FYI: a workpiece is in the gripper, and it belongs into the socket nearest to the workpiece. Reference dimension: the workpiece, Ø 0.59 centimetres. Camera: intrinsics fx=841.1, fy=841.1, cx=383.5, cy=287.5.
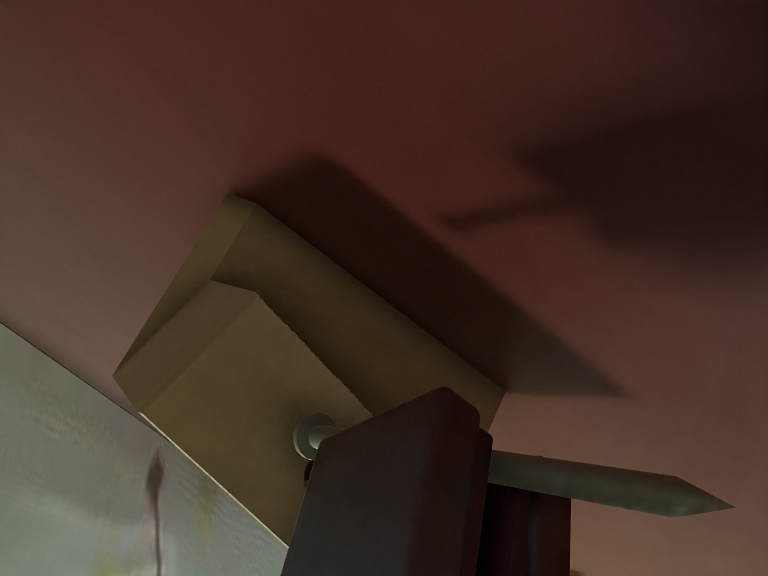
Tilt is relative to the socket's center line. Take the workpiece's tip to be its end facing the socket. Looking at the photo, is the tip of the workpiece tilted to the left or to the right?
To the left.
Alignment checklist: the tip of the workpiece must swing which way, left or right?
right
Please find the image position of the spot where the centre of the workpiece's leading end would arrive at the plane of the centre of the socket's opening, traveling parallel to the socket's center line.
(301, 427)
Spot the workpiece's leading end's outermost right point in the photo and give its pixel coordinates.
(334, 433)
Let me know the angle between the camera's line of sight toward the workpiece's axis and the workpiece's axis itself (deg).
29°
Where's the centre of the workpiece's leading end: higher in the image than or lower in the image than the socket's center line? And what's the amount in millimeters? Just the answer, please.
higher, 7.0 mm
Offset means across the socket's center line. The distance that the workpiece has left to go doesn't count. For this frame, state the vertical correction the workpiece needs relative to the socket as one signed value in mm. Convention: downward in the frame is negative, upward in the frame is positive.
-7.0 mm
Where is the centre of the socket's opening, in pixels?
(335, 475)
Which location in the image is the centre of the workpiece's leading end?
(314, 436)
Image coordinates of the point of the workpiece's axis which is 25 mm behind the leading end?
(429, 455)
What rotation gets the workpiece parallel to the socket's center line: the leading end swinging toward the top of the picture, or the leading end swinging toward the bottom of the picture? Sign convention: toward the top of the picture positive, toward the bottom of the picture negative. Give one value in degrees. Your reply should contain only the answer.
7
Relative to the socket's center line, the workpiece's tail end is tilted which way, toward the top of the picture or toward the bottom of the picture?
up
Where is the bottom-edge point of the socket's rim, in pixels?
(336, 508)
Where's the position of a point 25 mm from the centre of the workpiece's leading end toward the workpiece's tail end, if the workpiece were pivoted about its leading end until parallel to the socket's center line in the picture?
(397, 492)
